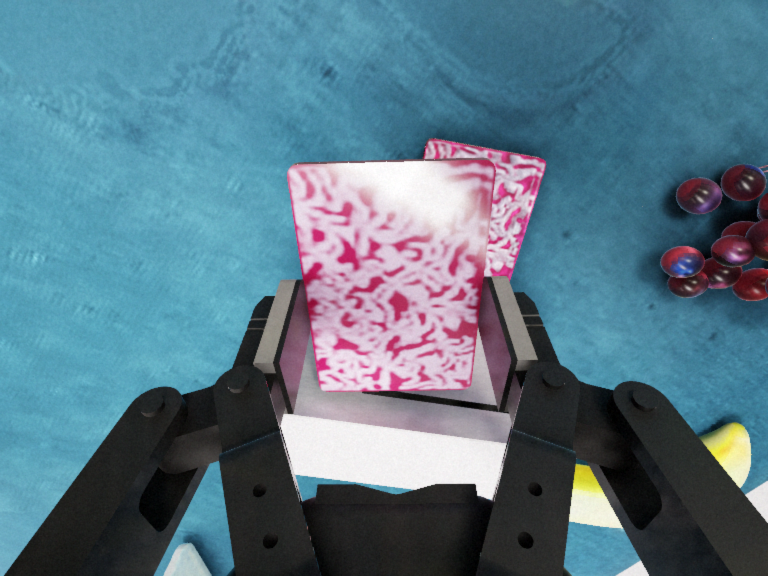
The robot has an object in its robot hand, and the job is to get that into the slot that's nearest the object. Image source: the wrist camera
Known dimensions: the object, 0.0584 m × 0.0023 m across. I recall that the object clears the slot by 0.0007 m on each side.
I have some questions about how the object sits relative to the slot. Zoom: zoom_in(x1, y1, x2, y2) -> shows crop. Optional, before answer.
zoom_in(200, 136, 640, 576)
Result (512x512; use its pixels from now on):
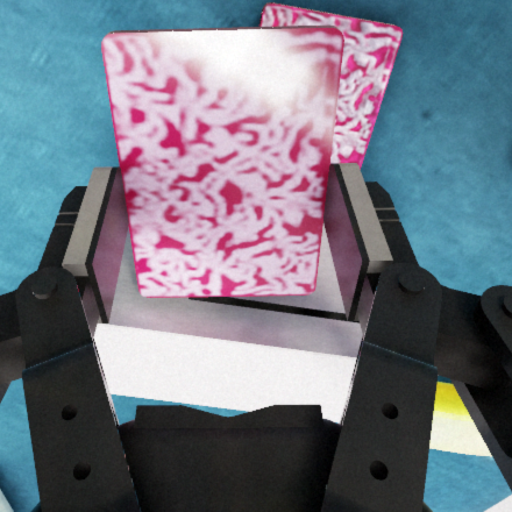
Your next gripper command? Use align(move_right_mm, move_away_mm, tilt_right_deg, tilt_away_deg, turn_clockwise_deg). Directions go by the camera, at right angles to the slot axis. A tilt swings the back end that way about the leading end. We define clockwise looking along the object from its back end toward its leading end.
align(21.0, 12.5, 9, 11, 1)
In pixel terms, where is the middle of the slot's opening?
[286, 309]
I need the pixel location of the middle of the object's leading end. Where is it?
[227, 294]
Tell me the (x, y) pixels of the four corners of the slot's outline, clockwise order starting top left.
[204, 294], [365, 316], [368, 323], [203, 300]
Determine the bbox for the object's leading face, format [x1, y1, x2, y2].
[141, 290, 312, 297]
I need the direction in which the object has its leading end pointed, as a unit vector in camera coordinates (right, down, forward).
[0.03, 0.84, 0.54]
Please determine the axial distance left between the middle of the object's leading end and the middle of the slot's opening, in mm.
8.4 mm
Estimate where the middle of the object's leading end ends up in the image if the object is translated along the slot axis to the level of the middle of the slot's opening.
[222, 313]
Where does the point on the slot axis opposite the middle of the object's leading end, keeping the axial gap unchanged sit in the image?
[291, 290]
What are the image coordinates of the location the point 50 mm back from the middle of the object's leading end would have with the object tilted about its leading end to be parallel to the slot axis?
[257, 157]
